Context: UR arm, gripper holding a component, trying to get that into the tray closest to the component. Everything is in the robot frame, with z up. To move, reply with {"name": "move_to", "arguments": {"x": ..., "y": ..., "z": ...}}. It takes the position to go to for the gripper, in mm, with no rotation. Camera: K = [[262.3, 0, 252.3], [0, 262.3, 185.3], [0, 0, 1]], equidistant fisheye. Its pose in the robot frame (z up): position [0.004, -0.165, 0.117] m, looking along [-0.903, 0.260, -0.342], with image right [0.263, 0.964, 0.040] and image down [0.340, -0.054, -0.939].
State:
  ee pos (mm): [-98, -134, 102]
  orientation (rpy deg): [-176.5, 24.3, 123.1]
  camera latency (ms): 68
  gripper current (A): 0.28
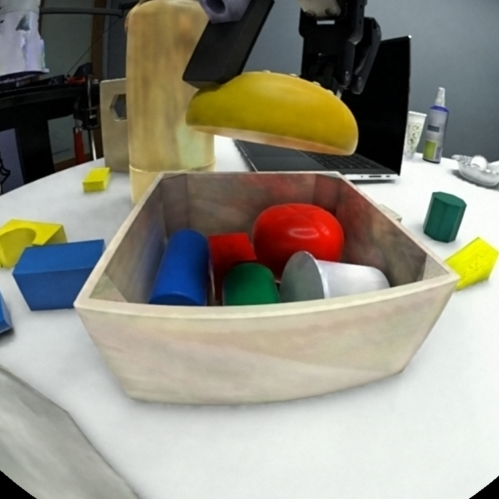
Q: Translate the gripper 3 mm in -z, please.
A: {"name": "move_to", "arguments": {"x": -98, "y": -134, "z": 99}}
